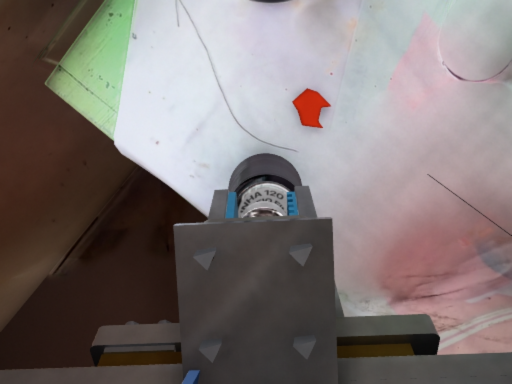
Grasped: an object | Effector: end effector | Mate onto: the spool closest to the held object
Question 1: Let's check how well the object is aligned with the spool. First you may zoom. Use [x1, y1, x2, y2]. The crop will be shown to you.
[190, 150, 320, 280]
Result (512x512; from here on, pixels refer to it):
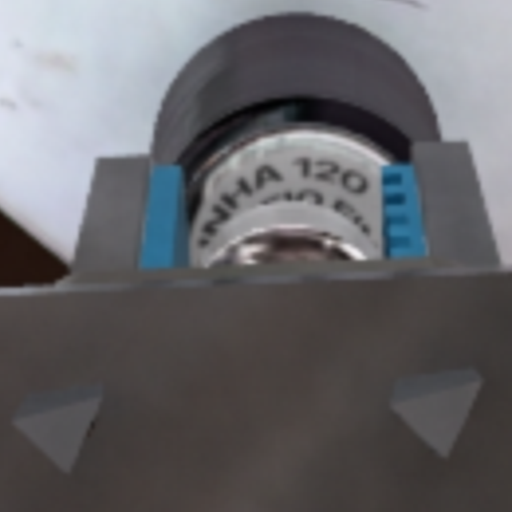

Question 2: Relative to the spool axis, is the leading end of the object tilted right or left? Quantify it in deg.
Unclear from this view: probably between 13.0 deg left and 15.0 deg right. A closer look or another angle would help.

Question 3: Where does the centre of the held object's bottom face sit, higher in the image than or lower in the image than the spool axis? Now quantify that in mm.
Lower, 0.4 mm

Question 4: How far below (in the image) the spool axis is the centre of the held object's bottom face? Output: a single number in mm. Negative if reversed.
0.4

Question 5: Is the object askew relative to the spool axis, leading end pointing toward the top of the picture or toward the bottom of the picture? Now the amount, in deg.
Unclear from this view: probably between 34.0 deg up and 5.0 deg up. I'd look again from closer, or from another side.

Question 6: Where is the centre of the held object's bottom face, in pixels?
(290, 290)

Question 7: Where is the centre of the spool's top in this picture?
(302, 264)

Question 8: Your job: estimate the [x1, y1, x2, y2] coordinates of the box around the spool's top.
[165, 127, 440, 399]

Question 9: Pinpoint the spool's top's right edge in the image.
(441, 264)

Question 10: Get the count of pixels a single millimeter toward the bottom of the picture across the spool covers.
8.5

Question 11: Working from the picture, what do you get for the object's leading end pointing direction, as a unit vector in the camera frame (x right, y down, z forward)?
[0.02, -0.32, 0.95]

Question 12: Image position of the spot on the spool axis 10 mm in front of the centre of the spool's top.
(304, 281)

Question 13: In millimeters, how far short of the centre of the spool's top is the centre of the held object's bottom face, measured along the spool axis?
Unclear from nearly end-on: roughly 4 to 25 mm. A look from the side would settle it.

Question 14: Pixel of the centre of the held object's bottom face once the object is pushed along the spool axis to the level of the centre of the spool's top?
(289, 268)

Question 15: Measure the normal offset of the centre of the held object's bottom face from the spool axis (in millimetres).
1.6 mm

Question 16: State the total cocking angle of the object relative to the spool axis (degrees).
11.9 deg
